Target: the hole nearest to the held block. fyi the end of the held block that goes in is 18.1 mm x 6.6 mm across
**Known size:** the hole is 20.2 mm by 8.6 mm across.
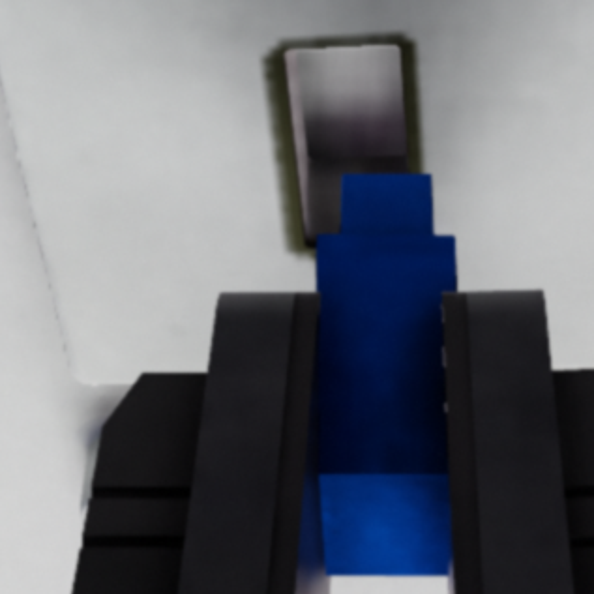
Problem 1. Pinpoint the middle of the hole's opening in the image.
(350, 152)
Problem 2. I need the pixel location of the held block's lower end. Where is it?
(391, 269)
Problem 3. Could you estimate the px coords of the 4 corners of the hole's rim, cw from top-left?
(281, 51), (399, 44), (413, 244), (305, 249)
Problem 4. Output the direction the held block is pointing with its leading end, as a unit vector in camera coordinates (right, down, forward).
[0.02, -0.65, 0.76]
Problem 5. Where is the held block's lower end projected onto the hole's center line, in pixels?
(350, 241)
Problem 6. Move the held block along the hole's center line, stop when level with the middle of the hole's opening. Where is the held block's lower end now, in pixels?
(389, 180)
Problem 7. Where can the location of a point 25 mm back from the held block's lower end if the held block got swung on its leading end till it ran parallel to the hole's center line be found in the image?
(396, 539)
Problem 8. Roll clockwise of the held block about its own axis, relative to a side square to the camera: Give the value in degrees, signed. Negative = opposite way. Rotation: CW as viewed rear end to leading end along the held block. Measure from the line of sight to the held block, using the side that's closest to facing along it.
-2
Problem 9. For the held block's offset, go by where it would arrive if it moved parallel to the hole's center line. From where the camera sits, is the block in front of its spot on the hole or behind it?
behind
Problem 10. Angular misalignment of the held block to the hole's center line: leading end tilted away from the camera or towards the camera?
away
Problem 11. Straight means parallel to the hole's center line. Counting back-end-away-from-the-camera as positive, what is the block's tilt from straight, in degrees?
-6 degrees
